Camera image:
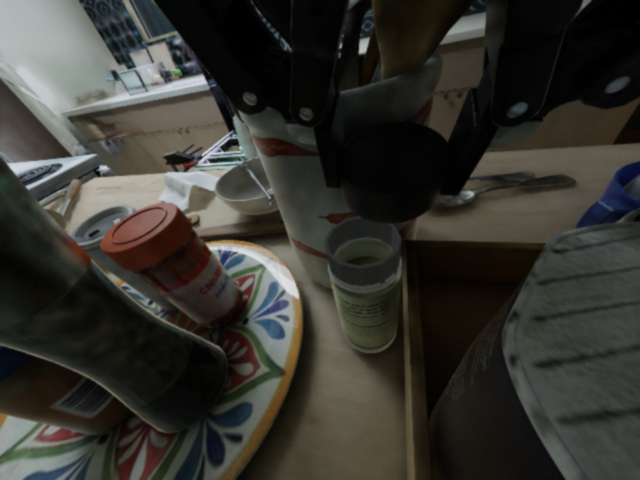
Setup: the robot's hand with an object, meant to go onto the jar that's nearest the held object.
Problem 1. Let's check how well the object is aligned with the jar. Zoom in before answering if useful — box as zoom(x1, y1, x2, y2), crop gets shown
zoom(300, 110, 500, 310)
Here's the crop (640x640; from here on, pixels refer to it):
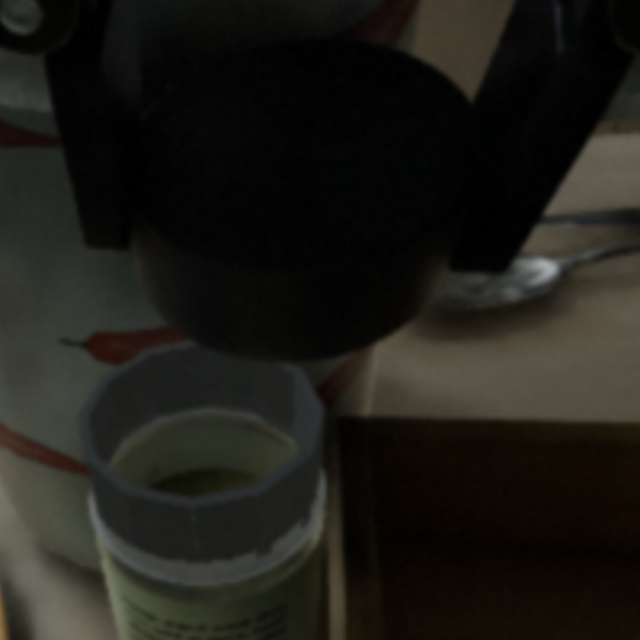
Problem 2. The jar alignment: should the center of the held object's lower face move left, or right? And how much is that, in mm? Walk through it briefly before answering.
Lower end at [286, 240], jar at [195, 411]
Gap along the axis ≈ 27.1 mm
Pushed straight on, it lands at [283, 366]
Its miss has a component of 89.8 px right
Scale that way ≈ 5.56 px/mm
Offset = 89.8 / 5.56 = 16.2 mm
Answer: 16.2 mm left
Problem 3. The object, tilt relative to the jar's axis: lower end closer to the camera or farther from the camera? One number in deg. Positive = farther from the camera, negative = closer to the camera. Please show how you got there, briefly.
If it were straight, the object would be seen about 59° from end-on
It's seen about 44° from end-on
Its upper end leans 59 - 44 = 15° closer to the camera, so its lower end points farther from the camera
Answer: 15
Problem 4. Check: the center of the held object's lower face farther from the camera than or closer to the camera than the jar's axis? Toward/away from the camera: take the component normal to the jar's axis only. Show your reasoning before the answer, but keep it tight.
Lower end at [286, 240], jar at [195, 411]
Gap along the axis ≈ 27.1 mm
Pushed straight on, it lands at [283, 366]
Its miss has a component of 41.9 px farther from the camera
Scale that way ≈ 3.61 px/mm
Offset = 41.9 / 3.61 = 11.6 mm
Answer: farther
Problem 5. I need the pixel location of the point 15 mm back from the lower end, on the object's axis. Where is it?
[293, 167]
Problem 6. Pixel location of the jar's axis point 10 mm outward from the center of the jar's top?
[191, 369]
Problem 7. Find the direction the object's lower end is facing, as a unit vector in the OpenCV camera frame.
[0.18, 0.51, 0.84]
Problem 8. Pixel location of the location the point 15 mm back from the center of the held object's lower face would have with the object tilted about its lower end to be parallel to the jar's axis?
[287, 152]
